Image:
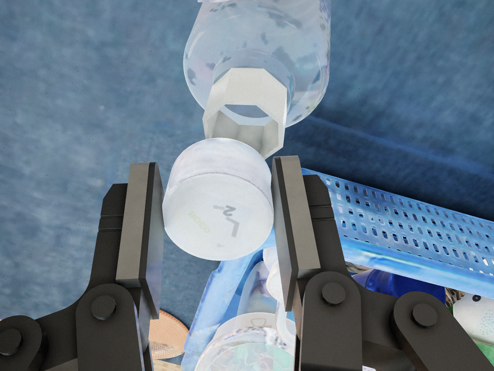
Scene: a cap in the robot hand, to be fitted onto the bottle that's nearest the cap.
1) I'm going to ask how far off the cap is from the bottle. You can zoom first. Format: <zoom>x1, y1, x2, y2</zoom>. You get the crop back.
<zoom>80, 60, 320, 300</zoom>
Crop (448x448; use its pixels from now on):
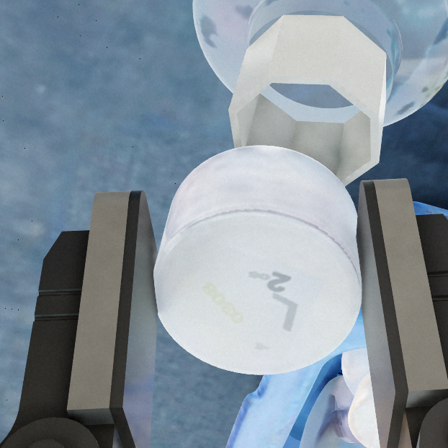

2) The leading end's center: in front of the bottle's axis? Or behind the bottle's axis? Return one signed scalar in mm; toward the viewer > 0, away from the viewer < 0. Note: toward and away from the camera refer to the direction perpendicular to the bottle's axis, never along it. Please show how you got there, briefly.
Leading end at x=264, y=225, bottle at x=303, y=137
Gap along the axis ≈ 10.1 mm
Pushed straight on, it lands at x=273, y=185
Its miss has a component of 53.4 px away from the viewer
Scale that way ≈ 4.12 px/mm
Offset = 53.4 / 4.12 = 13.0 mm
Answer: -13.0

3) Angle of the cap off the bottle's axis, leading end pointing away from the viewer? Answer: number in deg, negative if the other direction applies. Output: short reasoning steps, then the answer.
If it were straight, the cap would be seen about 47° from end-on
It's seen about 33° from end-on
Its rear end leans 47 - 33 = 14° toward the viewer, so its leading end points away from the viewer
Answer: 14

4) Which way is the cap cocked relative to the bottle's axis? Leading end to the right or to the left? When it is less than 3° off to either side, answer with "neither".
left
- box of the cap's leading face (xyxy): [170, 142, 357, 298]
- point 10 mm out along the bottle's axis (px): x=295, y=176
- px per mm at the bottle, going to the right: 5.8
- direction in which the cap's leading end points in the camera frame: [0.01, -0.56, 0.83]
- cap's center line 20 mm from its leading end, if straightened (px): x=244, y=314
